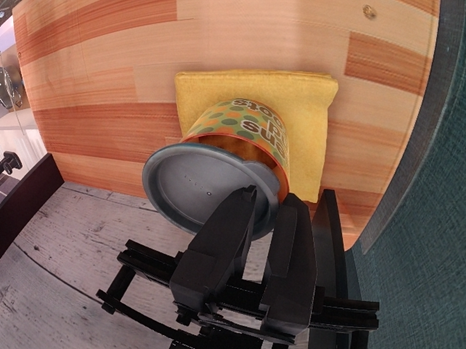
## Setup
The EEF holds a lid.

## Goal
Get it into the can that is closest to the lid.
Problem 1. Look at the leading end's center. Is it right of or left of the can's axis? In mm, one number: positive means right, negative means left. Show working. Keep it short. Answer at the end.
Leading end at (210, 195), can at (223, 191)
Gap along the axis ≈ 5.7 mm
Pushed straight in, it lands at (213, 187)
Its miss has a component of 11.0 px left
Scale that way ≈ 2.03 px/mm
Offset = 11.0 / 2.03 = 5.4 mm
Answer: -5.4

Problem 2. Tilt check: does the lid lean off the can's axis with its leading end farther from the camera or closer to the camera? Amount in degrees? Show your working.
If it were straight, the lid would be seen about 46° from end-on
It's seen about 52° from end-on
Its tail end leans 52 - 46 = 6° farther from the camera, so its leading end points closer to the camera
Answer: 6° closer
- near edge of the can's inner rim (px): (244, 140)
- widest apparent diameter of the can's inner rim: 123 px
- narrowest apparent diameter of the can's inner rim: 92 px
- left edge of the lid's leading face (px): (157, 173)
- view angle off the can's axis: 44°
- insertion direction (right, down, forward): [0.20, -0.60, 0.78]
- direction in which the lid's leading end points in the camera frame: [0.23, -0.67, 0.71]
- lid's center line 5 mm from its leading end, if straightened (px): (207, 202)
